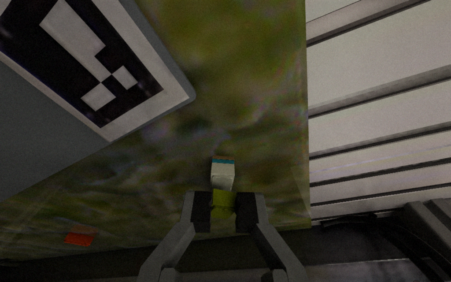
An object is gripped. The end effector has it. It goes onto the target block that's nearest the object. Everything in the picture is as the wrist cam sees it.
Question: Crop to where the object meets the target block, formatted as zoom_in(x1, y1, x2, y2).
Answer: zoom_in(180, 150, 280, 250)
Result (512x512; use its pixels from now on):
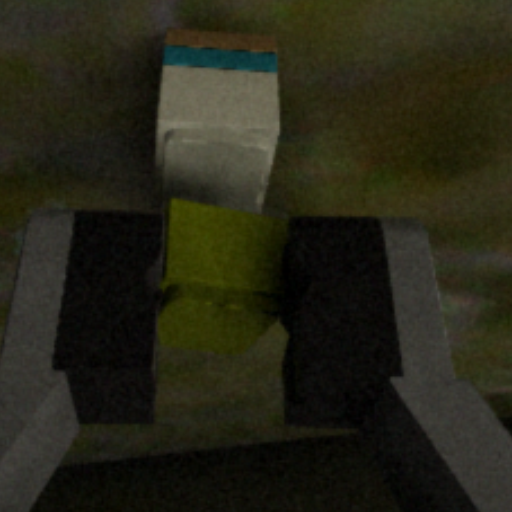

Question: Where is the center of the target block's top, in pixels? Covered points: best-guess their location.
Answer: (210, 190)

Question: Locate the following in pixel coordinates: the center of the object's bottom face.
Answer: (210, 237)

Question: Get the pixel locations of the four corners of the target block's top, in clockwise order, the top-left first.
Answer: (163, 139), (271, 146), (251, 235), (157, 229)

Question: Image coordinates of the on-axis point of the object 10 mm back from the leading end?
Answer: (208, 316)

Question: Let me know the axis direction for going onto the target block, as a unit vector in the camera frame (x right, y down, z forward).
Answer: [0.01, -0.66, 0.75]

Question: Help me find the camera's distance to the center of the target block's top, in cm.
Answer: 11.1 cm

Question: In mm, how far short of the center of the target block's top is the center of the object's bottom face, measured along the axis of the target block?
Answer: 7.0 mm

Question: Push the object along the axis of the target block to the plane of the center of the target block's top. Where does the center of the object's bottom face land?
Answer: (212, 189)

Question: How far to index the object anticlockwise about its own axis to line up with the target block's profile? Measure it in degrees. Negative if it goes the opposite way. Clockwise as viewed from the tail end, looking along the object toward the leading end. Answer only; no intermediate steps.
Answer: 15

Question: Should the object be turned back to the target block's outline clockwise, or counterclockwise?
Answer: counterclockwise

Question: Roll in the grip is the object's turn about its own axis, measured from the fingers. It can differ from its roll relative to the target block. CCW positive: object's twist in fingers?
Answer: -17°

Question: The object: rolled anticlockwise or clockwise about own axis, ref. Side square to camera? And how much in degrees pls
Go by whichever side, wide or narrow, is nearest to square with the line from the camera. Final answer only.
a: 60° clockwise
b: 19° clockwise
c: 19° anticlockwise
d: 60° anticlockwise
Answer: b

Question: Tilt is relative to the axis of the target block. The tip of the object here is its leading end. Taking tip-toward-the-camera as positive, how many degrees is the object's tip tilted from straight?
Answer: 2 degrees

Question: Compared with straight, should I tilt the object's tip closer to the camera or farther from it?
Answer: Farther from the camera.

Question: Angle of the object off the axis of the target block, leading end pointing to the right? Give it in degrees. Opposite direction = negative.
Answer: -1
